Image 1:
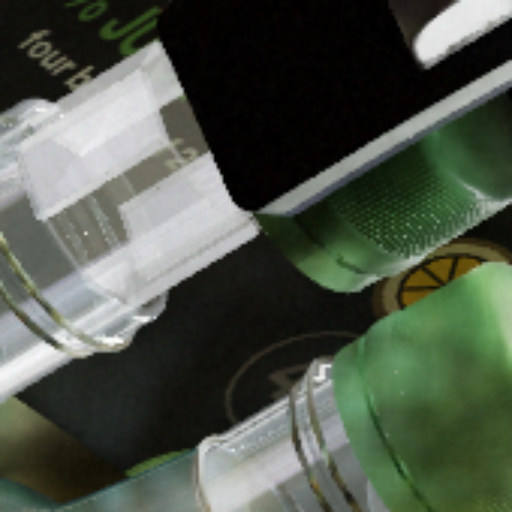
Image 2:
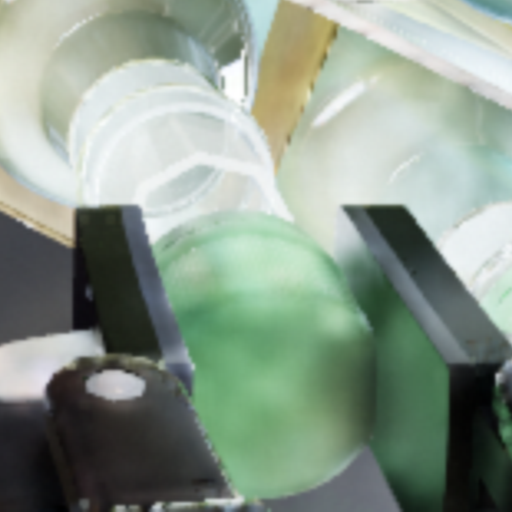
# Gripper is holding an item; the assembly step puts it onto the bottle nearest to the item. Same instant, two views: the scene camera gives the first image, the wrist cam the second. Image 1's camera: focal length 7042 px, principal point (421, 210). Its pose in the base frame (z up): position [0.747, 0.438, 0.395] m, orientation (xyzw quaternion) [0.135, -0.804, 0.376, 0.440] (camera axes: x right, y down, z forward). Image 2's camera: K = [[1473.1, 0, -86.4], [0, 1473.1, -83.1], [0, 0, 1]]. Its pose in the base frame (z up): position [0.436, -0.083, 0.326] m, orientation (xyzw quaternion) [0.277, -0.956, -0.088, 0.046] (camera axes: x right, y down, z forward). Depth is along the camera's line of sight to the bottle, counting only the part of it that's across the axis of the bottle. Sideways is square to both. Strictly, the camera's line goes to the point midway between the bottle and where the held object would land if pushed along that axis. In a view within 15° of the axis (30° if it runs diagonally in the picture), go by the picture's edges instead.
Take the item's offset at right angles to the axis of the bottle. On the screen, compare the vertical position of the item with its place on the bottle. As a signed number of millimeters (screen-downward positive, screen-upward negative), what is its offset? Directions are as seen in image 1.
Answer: +7.1 mm
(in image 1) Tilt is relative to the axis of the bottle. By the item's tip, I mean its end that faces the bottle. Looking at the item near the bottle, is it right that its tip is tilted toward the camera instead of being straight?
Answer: No
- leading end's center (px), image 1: (291, 174)
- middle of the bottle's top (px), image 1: (206, 137)
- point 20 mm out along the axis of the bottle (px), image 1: (379, 31)
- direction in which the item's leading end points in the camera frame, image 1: [-0.79, 0.46, 0.40]
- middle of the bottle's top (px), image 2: (206, 234)
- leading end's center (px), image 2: (233, 308)
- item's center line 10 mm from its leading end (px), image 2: (250, 353)
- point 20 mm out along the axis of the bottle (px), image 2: (251, 312)
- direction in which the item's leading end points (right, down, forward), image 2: [0.03, -0.23, 0.97]
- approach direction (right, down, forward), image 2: [-0.04, -0.19, 0.98]
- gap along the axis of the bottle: 5.3 mm
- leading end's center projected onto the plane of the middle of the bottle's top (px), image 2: (222, 288)
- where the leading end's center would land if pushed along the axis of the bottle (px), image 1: (245, 202)
